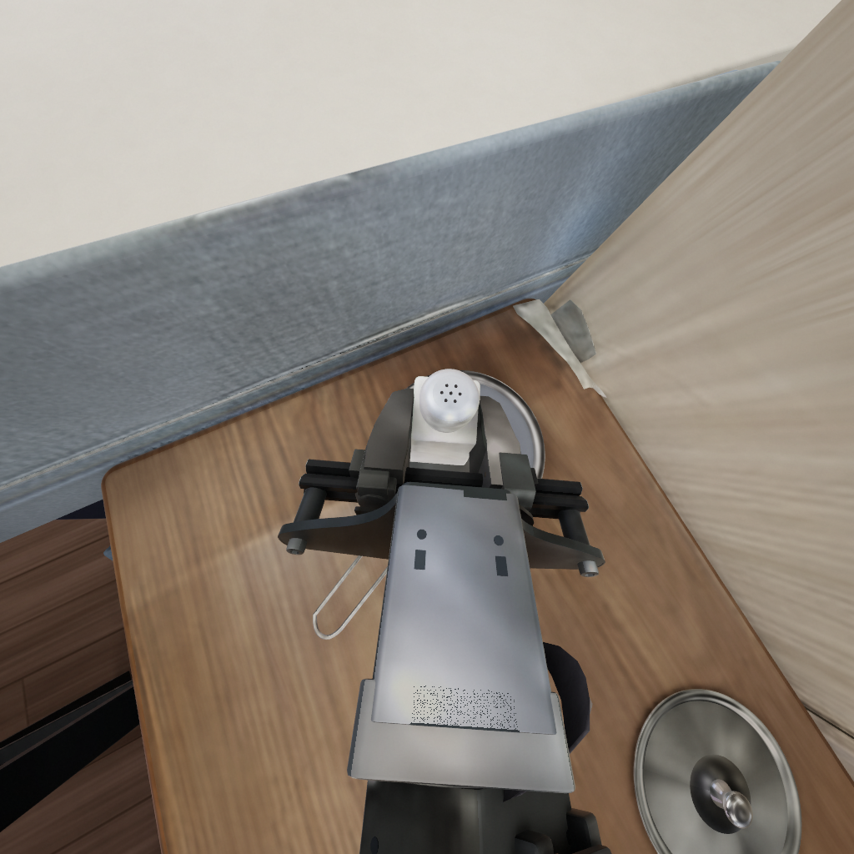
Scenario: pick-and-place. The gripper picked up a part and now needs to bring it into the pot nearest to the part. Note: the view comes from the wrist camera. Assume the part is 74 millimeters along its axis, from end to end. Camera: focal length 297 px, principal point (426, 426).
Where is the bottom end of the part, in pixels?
(438, 435)

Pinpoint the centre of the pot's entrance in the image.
(462, 446)

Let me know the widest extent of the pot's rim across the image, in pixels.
157 px

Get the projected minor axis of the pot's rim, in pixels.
150 px

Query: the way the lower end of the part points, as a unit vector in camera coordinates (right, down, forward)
[-0.02, 0.23, 0.97]

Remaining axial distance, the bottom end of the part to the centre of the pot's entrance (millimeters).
4 mm

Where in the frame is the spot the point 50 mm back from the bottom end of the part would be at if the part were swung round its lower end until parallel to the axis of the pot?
(446, 406)

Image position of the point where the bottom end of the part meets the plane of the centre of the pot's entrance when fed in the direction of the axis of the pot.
(437, 436)

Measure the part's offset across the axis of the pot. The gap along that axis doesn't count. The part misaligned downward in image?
No

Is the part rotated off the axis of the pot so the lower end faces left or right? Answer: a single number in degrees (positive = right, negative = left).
1

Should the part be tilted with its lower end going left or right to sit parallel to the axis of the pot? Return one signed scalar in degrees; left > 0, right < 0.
1

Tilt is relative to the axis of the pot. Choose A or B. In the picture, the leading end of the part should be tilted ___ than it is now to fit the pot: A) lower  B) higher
A

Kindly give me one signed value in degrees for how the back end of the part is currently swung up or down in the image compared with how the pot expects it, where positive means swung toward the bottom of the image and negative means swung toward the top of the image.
+3°

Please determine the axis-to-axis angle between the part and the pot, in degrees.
3 degrees
